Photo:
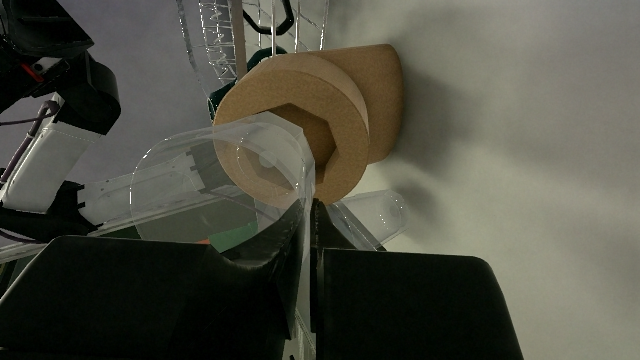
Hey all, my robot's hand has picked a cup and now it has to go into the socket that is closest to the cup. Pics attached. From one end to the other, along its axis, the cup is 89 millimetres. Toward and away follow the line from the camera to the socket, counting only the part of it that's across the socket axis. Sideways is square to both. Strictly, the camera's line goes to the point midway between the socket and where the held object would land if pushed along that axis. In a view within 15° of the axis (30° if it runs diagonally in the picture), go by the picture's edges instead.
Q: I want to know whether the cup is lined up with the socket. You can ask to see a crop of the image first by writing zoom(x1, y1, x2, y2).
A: zoom(130, 10, 450, 330)
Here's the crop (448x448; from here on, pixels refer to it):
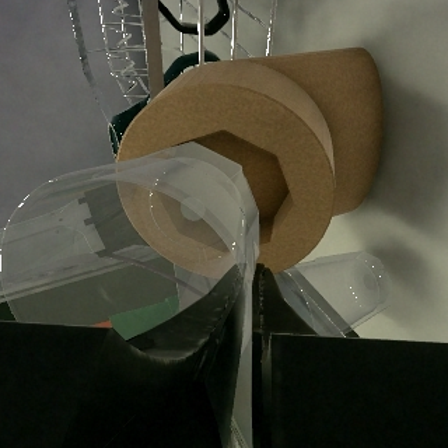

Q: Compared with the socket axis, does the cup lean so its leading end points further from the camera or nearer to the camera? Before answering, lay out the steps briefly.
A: Leading end at (194, 206)
50 mm back along its center line: (163, 248)
If it were straight, that would be at (166, 267)
The difference has a component of 15.8 px nearer to the camera
At about 1.82 px/mm, that's 15.8 / 1.82 = 8.7 mm
Its rear end leans asin(8.7 / 50) = 10° that way, so its leading end points further from the camera
=> further

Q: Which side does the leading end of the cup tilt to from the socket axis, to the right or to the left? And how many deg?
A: 4° right
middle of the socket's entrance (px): (223, 197)
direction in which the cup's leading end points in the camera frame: [0.10, -0.41, 0.91]
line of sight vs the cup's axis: 25°
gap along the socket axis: 13.3 mm
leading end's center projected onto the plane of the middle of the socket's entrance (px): (200, 193)
